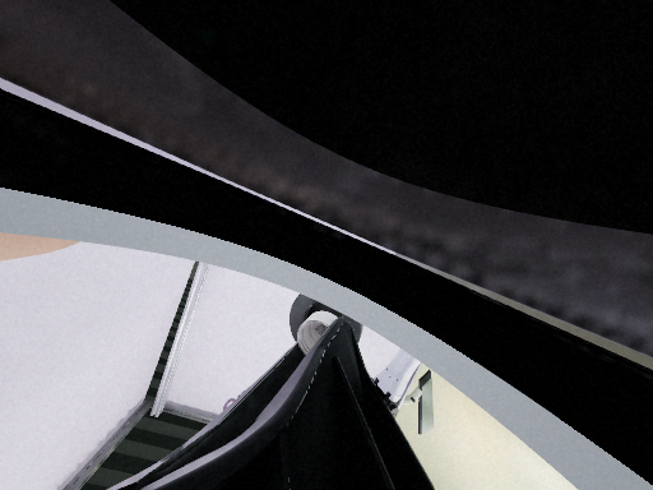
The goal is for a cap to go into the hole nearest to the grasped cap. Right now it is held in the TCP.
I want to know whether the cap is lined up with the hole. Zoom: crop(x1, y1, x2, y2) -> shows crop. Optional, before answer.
crop(270, 250, 400, 380)
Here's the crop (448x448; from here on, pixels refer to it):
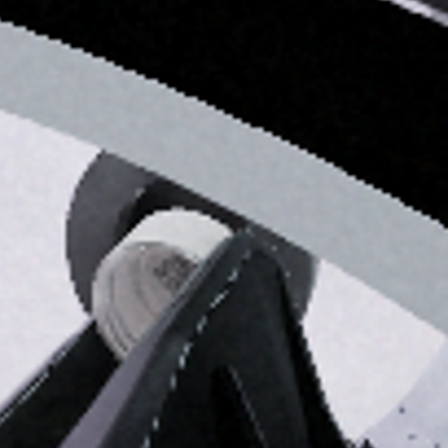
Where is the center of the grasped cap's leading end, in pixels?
(191, 274)
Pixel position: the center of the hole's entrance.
(181, 253)
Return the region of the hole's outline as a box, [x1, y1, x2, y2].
[112, 177, 254, 330]
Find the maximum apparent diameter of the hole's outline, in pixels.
156 px
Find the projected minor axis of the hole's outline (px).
137 px
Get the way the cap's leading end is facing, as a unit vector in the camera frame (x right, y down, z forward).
[0.35, -0.18, 0.92]
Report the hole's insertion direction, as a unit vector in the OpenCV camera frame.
[0.30, 0.03, 0.95]
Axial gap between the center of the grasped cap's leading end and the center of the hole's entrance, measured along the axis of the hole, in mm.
8.6 mm
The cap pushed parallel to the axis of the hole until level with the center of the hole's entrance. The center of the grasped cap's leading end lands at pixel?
(203, 259)
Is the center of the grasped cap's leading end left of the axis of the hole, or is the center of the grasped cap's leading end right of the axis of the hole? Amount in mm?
Right, 5.0 mm
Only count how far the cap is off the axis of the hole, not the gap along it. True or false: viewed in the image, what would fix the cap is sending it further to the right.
False
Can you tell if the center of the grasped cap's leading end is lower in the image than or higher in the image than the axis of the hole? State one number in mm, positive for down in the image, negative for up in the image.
0.7
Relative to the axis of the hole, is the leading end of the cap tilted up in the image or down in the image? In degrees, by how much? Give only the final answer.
Up, 12 degrees
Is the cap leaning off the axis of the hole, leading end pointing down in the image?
No
